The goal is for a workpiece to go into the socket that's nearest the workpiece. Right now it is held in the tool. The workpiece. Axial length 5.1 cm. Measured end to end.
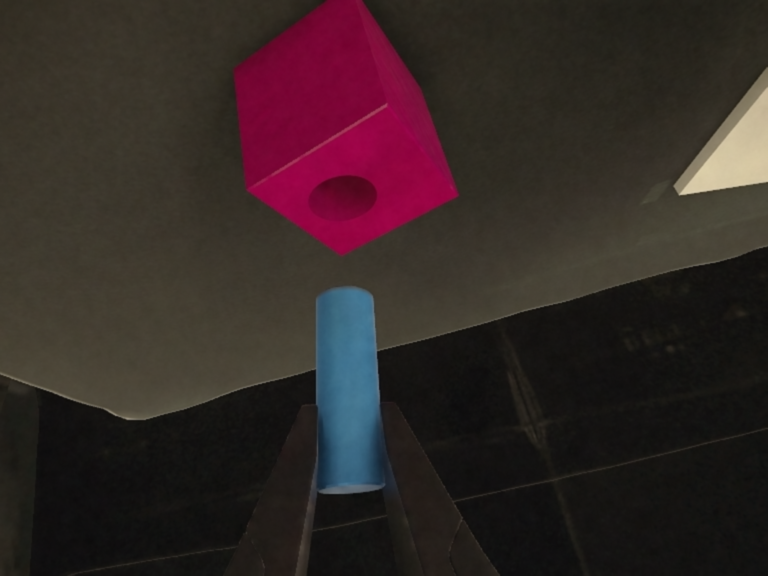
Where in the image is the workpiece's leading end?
[344, 297]
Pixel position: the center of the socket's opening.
[343, 199]
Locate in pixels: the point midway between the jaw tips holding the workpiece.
[353, 408]
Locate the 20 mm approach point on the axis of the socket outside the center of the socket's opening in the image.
[355, 255]
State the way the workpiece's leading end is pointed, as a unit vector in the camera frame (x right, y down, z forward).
[-0.07, -0.88, 0.47]
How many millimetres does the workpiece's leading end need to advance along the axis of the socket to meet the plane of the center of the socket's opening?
29 mm
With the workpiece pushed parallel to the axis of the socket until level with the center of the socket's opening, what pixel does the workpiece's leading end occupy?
[328, 216]
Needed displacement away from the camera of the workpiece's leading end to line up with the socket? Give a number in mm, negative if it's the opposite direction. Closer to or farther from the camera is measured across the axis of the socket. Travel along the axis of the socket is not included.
-7
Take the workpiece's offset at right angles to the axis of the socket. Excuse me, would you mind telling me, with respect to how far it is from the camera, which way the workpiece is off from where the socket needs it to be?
Too far from the camera
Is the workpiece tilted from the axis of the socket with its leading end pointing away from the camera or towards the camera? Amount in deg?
towards, 0.9°
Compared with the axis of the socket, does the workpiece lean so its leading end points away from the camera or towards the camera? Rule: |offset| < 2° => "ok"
ok
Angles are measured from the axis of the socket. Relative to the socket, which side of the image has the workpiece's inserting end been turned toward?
Right
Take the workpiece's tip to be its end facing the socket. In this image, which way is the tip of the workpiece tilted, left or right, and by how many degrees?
Right, 8.1 degrees
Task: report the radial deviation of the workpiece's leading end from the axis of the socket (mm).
9 mm
